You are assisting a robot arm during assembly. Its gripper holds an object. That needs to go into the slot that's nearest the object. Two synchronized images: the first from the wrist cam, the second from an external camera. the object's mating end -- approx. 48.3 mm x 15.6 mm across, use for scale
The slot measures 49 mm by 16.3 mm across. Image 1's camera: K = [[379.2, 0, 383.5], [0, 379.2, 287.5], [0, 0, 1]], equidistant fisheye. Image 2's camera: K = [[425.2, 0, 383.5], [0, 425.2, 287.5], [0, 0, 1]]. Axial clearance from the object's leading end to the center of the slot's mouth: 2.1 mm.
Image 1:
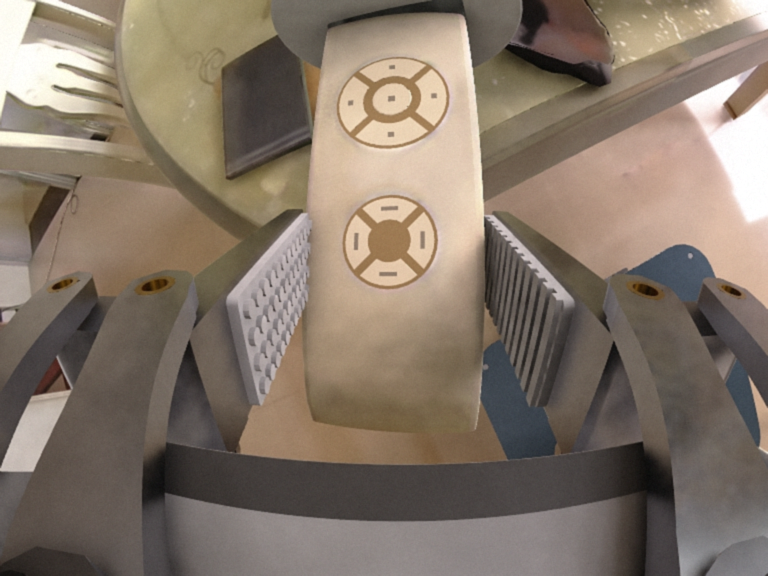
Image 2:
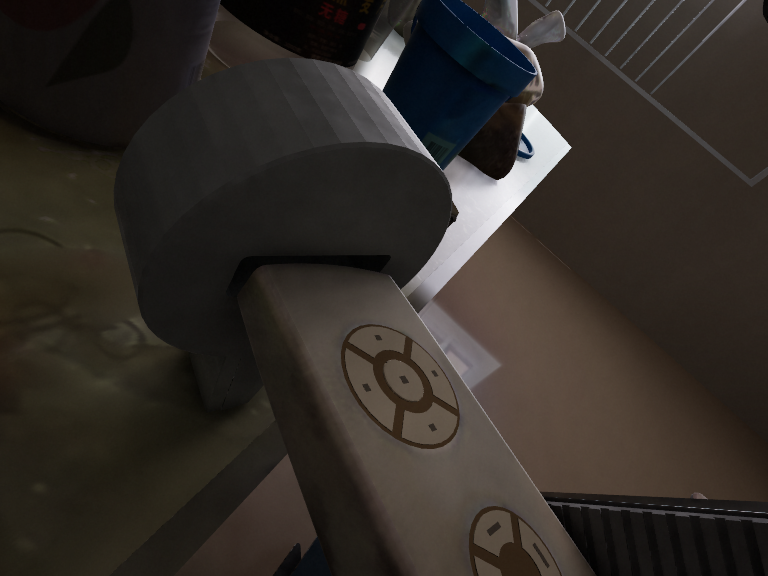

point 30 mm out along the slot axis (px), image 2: [360, 365]
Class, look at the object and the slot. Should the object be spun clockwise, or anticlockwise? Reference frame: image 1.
anticlockwise
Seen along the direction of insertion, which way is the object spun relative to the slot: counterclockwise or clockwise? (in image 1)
It's spun clockwise.
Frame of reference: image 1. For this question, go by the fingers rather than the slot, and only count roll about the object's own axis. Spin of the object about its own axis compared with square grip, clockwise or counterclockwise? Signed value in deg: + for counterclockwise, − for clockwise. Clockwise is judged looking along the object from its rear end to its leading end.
10
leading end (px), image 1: [396, 25]
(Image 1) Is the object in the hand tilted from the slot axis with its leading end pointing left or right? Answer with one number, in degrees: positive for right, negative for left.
1
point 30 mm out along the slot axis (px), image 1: [398, 88]
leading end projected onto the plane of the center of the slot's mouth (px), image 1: [396, 21]
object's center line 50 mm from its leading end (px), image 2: [405, 444]
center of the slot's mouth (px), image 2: [316, 274]
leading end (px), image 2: [319, 279]
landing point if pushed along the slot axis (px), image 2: [316, 273]
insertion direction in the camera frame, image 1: [0.00, -1.00, 0.03]
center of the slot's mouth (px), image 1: [397, 22]
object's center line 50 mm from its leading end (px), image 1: [396, 146]
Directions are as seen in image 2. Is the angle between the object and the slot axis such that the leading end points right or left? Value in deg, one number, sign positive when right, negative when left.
-1
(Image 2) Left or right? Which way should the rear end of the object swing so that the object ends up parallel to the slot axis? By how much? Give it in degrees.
left, 1°
